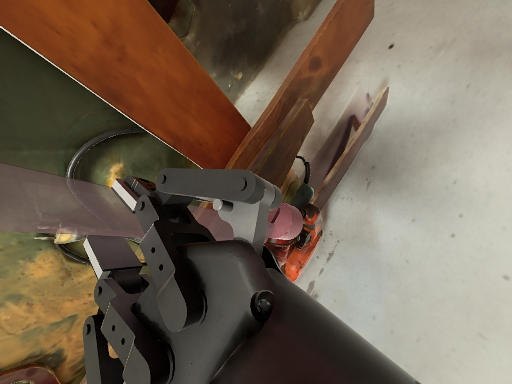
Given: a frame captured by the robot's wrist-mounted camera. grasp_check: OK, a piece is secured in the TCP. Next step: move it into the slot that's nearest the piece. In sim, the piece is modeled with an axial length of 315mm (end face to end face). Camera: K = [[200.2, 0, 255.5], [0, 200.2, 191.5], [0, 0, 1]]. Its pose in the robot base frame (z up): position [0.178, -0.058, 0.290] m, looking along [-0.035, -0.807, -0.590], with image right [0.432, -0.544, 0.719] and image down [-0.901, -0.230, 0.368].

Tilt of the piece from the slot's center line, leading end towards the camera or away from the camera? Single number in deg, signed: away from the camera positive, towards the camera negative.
+1
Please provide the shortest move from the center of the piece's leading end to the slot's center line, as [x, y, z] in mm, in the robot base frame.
[23.4, 0.0, -5.0]
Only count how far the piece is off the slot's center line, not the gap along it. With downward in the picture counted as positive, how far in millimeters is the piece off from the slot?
+24 mm
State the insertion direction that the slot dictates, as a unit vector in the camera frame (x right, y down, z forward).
[0.54, 0.23, 0.81]
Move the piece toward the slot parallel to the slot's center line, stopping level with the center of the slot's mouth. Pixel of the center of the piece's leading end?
(270, 233)
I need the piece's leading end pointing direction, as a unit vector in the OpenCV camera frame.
[0.54, 0.23, 0.81]
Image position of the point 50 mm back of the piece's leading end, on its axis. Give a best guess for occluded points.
(252, 231)
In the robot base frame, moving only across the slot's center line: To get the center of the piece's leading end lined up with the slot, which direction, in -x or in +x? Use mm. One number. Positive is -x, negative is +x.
-23
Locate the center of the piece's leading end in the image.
(270, 233)
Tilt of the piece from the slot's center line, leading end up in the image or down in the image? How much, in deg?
0°
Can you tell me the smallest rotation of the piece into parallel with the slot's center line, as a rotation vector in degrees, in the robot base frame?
[0, 0, 0]
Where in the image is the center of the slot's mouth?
(274, 219)
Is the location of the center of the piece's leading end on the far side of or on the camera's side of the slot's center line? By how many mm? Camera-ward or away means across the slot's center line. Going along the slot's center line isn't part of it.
far side, 3 mm
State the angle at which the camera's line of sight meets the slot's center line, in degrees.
29°
